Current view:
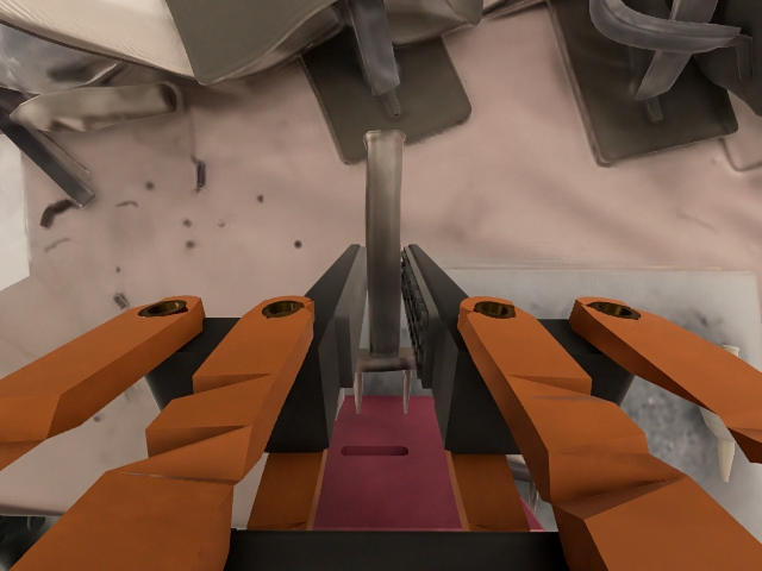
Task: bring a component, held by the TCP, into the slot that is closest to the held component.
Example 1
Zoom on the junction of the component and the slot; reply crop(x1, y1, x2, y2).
crop(260, 180, 620, 540)
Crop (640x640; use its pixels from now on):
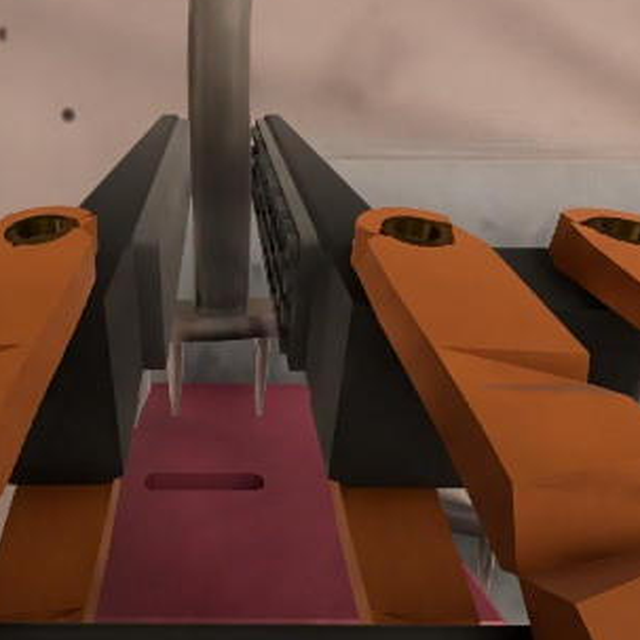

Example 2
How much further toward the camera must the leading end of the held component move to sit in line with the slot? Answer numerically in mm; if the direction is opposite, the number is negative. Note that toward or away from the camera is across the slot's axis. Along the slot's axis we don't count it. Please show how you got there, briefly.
Leading end at (216, 414), slot at (204, 481)
Gap along the axis ≈ 9.6 mm
Pushed straight in, it lands at (216, 449)
Its miss has a component of 32.6 px away from the camera
Scale that way ≈ 2.12 px/mm
Offset = 32.6 / 2.12 = 15.4 mm
Answer: 15.4

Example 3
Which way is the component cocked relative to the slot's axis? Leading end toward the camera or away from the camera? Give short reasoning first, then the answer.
If it were straight, the component would be seen about 66° from end-on
It's seen about 51° from end-on
Its back end leans 66 - 51 = 15° toward the camera, so its leading end points away from the camera
Answer: away
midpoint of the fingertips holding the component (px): (221, 159)
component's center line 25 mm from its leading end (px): (216, 336)
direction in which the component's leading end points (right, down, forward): [0.00, 0.98, 0.19]
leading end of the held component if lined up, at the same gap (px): (204, 442)
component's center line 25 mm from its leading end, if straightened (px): (217, 327)
